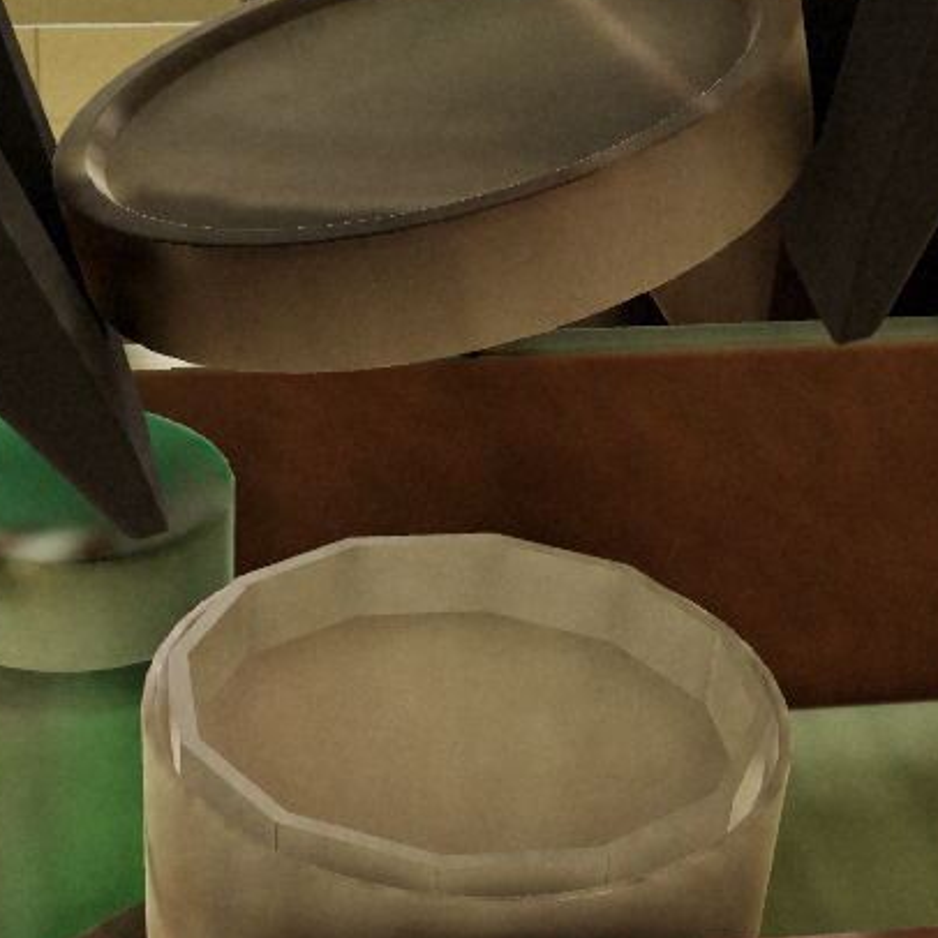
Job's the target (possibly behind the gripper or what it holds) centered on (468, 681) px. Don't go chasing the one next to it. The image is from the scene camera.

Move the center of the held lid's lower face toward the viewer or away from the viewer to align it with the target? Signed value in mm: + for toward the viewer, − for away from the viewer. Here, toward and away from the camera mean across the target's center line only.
11
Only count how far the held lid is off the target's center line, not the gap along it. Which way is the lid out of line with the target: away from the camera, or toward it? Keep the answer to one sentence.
It is out of line away from the camera.
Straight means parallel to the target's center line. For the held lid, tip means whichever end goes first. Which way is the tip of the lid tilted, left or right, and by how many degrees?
Right, 15 degrees
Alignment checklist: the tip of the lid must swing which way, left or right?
left
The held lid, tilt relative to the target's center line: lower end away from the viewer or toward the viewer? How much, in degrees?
2° away
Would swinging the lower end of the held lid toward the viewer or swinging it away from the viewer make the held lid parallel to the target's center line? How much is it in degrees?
2° toward
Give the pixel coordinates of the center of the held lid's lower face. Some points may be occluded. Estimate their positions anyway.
(442, 189)
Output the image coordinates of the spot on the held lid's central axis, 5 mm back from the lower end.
(427, 123)
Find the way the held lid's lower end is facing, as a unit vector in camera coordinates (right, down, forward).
[0.22, 0.77, 0.60]
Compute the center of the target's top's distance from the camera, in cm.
17.8 cm
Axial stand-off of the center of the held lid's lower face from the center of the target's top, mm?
35 mm
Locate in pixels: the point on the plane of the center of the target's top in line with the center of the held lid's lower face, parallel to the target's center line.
(416, 604)
